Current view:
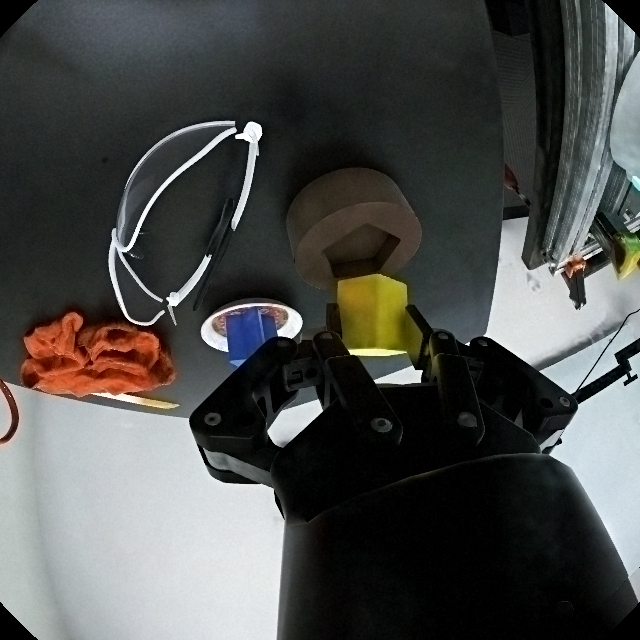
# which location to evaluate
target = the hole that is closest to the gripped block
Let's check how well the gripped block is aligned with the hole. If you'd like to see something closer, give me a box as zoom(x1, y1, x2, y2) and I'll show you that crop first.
zoom(230, 190, 430, 390)
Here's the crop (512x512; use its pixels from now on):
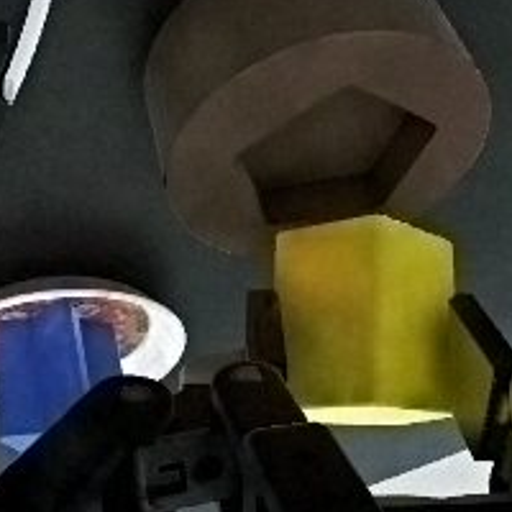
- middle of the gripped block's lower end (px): [361, 245]
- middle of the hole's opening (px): [335, 163]
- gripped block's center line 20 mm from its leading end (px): [361, 330]
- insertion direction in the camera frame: [-0.22, -0.87, 0.45]
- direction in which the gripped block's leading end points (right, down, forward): [0.04, -0.98, 0.21]
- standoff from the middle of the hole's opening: 10.1 mm
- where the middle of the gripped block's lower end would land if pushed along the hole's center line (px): [348, 211]
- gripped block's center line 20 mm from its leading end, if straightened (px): [388, 320]

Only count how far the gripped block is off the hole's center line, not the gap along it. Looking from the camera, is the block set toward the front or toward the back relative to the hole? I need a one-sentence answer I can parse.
It is set toward the back.

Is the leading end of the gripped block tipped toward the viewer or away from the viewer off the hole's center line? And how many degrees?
10° toward

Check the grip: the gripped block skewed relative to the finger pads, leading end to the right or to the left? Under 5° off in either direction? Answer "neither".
neither

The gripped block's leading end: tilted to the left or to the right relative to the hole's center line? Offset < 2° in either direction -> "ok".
right

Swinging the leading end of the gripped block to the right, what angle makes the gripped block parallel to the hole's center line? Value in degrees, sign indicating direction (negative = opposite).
-19
